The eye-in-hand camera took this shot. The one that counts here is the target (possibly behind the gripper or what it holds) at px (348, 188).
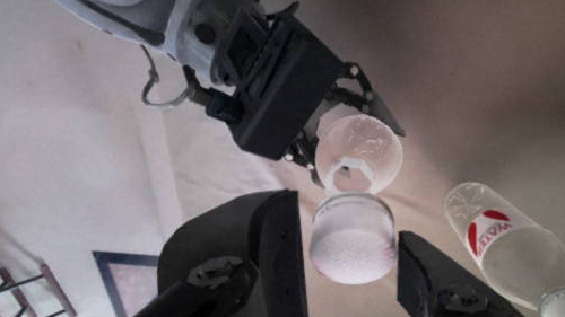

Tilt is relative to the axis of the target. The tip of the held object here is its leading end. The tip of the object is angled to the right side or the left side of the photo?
It is angled to the left side.

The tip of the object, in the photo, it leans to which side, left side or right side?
left

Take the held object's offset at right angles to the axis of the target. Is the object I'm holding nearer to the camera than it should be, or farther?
It's farther than it should be.

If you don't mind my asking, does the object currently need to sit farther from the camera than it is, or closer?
closer

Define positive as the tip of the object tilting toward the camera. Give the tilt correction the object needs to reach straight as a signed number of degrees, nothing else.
-14.4

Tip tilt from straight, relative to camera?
14.4° toward the camera.
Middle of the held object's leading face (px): (353, 223)
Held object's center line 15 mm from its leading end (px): (353, 251)
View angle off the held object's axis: 42.7°
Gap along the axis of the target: 33.9 mm
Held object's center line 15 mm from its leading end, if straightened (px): (349, 242)
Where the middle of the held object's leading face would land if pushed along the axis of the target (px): (359, 195)
